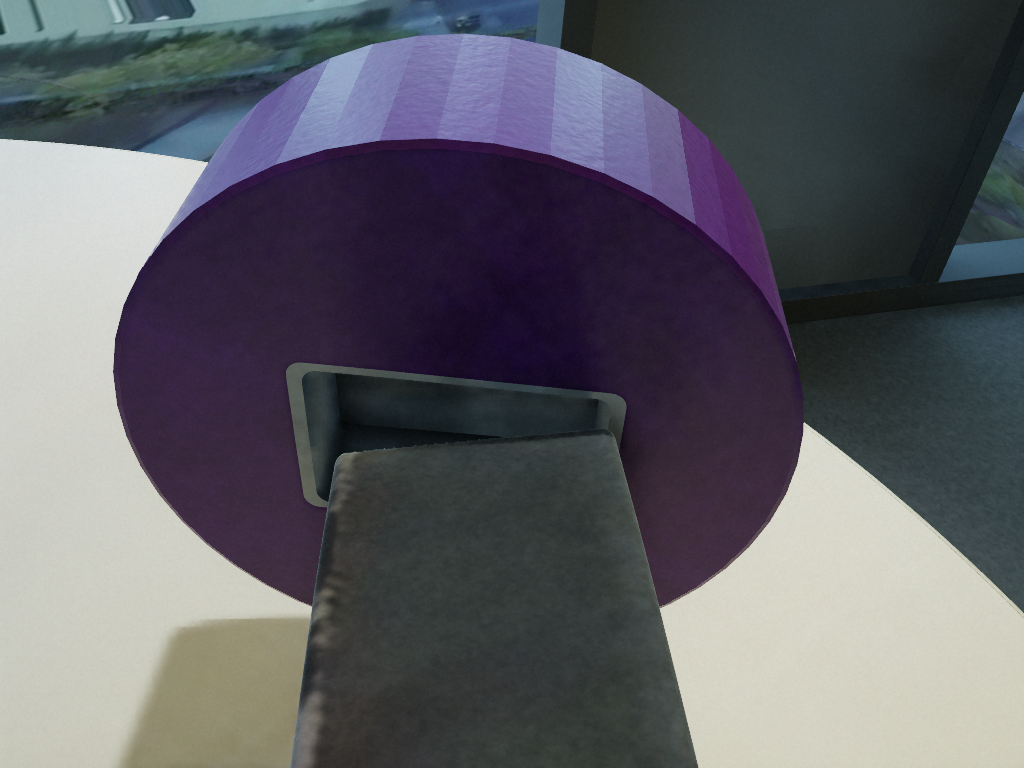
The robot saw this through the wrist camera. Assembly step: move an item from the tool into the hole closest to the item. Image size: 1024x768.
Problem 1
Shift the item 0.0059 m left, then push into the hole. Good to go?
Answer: Not yet. Swing the item's tail end 6° left and 7° away from the camera, pivoting on its leading end. Twist it 9° clockwise, as seen from its tail end. Then make that move, and slide it straight in.
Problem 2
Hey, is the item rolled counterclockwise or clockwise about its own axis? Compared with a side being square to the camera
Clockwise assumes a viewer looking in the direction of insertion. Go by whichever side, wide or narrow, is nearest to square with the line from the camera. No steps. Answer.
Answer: Counterclockwise
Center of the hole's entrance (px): (455, 452)
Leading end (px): (482, 492)
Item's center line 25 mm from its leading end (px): (487, 595)
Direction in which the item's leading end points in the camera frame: [-0.06, -0.57, 0.82]
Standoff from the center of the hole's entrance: 0.0081 m
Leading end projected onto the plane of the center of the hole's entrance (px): (485, 460)
